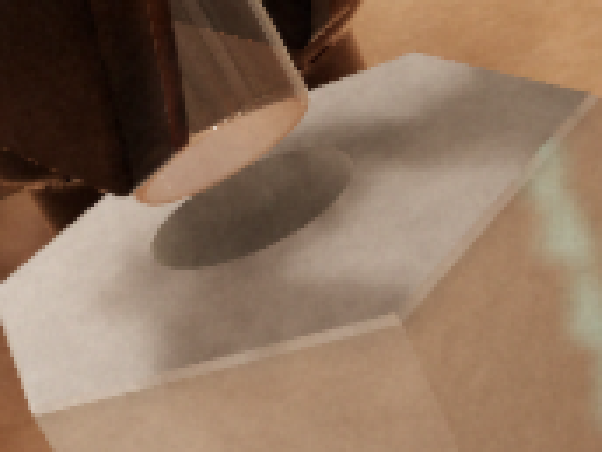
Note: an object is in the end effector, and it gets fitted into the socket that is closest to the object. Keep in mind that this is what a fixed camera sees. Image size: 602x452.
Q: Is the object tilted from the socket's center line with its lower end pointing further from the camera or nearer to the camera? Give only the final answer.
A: Nearer
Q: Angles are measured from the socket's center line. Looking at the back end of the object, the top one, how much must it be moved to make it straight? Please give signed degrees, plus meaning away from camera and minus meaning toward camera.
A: -4°
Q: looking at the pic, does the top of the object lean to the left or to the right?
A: left
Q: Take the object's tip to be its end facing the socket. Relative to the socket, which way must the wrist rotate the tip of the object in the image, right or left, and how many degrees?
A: Left, 5 degrees
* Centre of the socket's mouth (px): (248, 205)
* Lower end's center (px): (223, 151)
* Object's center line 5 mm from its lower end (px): (194, 104)
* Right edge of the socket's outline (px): (353, 155)
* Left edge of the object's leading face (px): (135, 204)
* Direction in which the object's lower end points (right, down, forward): [0.55, 0.80, 0.25]
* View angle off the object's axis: 75 degrees
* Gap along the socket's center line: 6 mm
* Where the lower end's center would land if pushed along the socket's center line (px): (249, 205)
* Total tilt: 7 degrees
